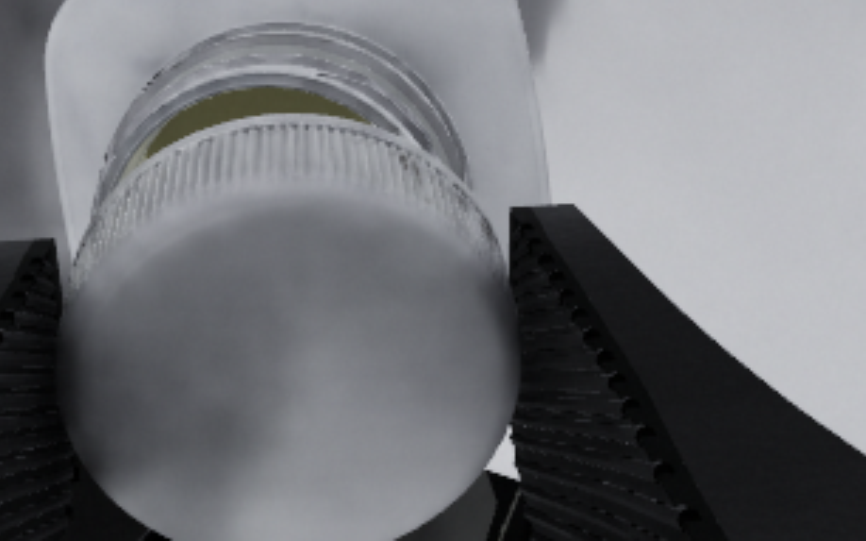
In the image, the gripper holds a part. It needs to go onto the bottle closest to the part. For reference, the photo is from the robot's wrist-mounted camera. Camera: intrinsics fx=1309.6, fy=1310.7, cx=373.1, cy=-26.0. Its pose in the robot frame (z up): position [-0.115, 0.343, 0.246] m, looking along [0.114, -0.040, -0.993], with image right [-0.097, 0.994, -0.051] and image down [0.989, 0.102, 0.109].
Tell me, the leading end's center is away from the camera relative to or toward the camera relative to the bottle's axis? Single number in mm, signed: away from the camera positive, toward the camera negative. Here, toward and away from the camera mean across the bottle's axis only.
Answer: +1

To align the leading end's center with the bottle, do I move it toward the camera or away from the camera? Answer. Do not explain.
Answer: toward

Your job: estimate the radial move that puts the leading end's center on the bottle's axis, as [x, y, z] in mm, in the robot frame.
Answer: [-2.1, -3.3, 0.0]

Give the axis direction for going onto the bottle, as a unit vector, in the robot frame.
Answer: [0.00, 0.00, -1.00]

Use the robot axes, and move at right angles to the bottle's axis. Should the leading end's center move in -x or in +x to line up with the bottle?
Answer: -x

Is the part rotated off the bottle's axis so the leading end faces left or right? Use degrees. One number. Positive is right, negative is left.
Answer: -11

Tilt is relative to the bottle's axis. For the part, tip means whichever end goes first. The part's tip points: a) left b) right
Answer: a

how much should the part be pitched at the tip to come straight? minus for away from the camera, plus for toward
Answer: -12°

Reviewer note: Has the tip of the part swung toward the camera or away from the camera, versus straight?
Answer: The tip has swung 12° toward the camera.

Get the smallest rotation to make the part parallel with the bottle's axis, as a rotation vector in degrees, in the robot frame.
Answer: [8, -14, 0]
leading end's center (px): [290, 308]
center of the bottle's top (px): [269, 251]
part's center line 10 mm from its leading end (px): [291, 379]
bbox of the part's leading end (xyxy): [69, 113, 507, 481]
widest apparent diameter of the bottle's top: 365 px
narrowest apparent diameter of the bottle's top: 349 px
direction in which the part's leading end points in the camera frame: [-0.07, -0.36, 0.93]
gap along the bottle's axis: 9 mm
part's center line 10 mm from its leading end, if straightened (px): [276, 352]
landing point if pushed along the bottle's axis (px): [301, 275]
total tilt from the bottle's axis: 16°
